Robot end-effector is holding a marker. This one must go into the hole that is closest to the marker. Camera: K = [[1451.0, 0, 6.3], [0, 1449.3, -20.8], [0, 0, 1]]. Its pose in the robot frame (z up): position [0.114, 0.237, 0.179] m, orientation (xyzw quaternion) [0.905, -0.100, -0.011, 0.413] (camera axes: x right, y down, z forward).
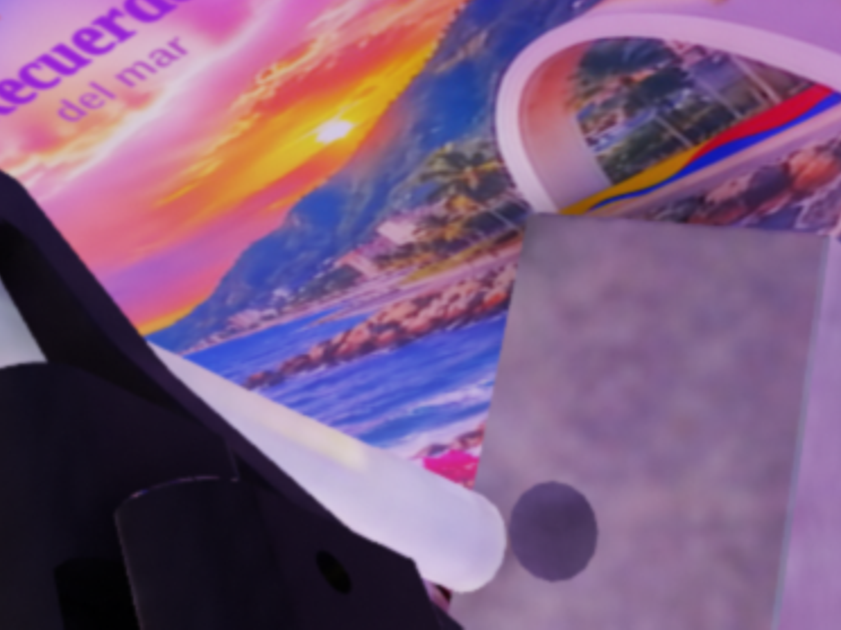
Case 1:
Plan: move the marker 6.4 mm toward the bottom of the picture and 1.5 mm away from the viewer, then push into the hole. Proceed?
Not yet. That move goes the wrong way. Tilt the marker's tail end 7 degrees toward the viewer, pivoting on its leading end. Move the marker 6.4 mm toward the top of the picture and 1.5 mm away from the viewer. Then push it straight in.
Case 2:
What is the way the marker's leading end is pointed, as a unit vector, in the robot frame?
[0.63, -0.77, 0.10]
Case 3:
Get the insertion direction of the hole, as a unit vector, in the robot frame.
[0.57, -0.82, 0.00]
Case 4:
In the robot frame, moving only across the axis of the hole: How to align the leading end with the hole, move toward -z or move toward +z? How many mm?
6.0 mm -z
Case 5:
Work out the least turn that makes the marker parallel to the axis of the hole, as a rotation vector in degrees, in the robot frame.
[5, 3, -5]
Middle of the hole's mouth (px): (552, 530)
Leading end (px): (470, 544)
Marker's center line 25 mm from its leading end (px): (355, 492)
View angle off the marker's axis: 39 degrees
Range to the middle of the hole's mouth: 25.5 cm
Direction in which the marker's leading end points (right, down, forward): [0.77, 0.46, 0.44]
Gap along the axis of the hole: 22.4 mm
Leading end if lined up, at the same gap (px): (474, 497)
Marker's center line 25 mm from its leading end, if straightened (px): (370, 505)
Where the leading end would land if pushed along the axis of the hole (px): (549, 575)
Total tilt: 7 degrees
